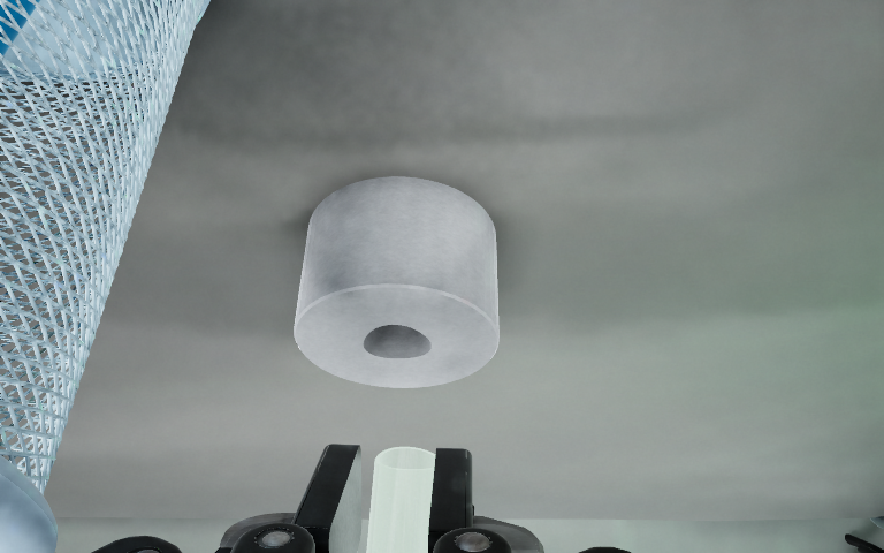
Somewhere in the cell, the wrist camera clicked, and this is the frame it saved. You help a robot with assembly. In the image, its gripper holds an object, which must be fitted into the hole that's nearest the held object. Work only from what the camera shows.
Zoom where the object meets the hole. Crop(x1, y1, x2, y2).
crop(260, 213, 600, 553)
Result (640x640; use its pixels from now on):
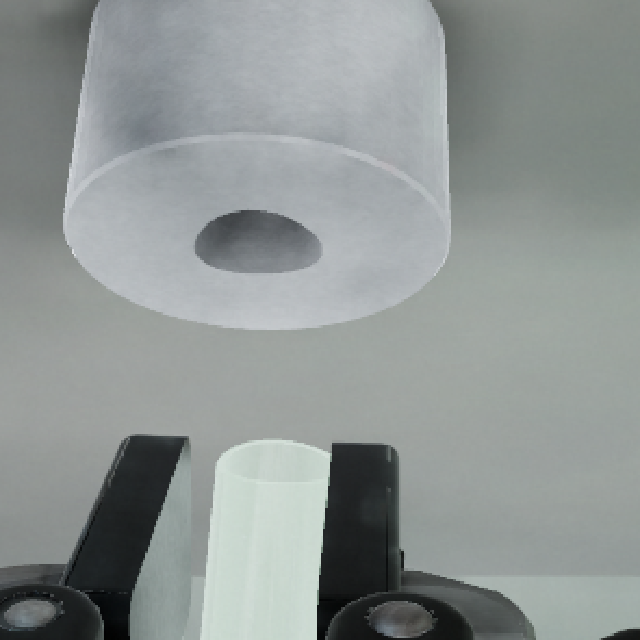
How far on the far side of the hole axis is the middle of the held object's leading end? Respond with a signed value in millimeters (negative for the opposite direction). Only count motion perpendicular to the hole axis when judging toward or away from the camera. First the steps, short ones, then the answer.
Leading end at (280, 464), hole at (257, 245)
Gap along the axis ≈ 26.1 mm
Pushed straight in, it lands at (288, 266)
Its miss has a component of 20.6 px away from the camera
Scale that way ≈ 3.9 px/mm
Offset = 20.6 / 3.9 = 5.3 mm
=> +5.3
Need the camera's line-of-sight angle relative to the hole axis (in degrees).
61
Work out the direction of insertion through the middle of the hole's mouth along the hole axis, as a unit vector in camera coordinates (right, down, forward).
[0.02, -0.82, 0.57]
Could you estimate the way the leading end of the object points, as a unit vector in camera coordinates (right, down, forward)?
[0.04, -0.83, 0.55]
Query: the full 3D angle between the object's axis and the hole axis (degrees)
2
